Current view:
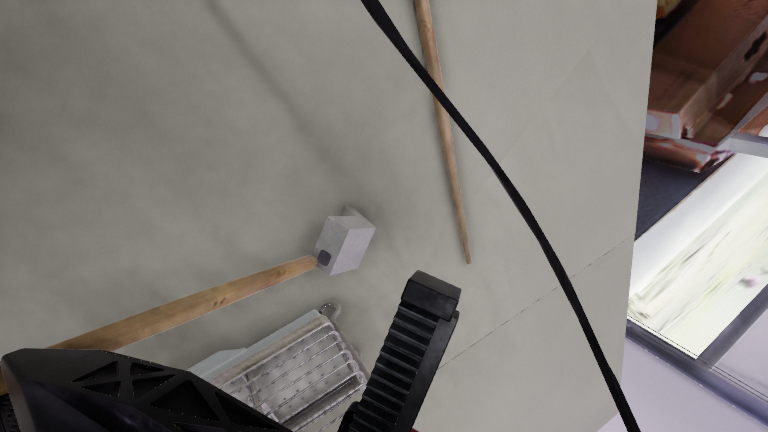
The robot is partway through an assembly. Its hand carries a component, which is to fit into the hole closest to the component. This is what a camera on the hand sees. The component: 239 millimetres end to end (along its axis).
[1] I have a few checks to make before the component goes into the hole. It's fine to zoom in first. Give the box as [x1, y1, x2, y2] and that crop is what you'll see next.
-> [270, 210, 370, 310]
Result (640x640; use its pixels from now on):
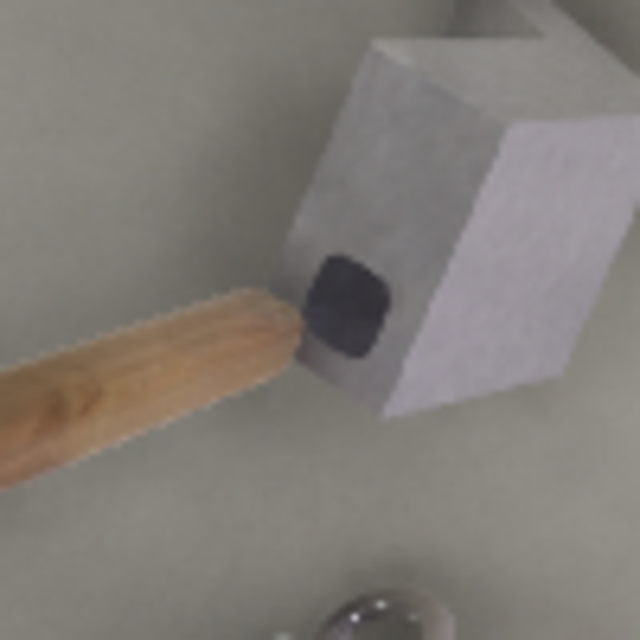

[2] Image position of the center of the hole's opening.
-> (346, 306)

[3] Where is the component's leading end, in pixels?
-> (269, 328)

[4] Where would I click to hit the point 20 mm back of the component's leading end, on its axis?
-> (167, 367)

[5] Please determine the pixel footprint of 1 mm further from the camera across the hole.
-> 9.0

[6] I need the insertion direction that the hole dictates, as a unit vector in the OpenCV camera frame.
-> [0.41, 0.00, 0.91]

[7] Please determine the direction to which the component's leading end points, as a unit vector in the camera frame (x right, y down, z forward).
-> [0.27, -0.06, 0.96]

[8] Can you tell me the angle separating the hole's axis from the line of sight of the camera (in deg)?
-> 34

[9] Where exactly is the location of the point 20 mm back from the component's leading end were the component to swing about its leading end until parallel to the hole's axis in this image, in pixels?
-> (137, 352)

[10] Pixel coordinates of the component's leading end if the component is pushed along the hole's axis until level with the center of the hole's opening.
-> (276, 327)

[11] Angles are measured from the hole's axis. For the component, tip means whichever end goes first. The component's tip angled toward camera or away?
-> away

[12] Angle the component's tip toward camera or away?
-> toward

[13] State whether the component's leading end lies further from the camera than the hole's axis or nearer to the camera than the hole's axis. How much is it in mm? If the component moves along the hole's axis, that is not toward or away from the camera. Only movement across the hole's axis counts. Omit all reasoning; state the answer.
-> 8.3 mm further

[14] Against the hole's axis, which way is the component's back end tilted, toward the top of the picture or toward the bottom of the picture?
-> down

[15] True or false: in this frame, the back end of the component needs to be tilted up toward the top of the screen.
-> True
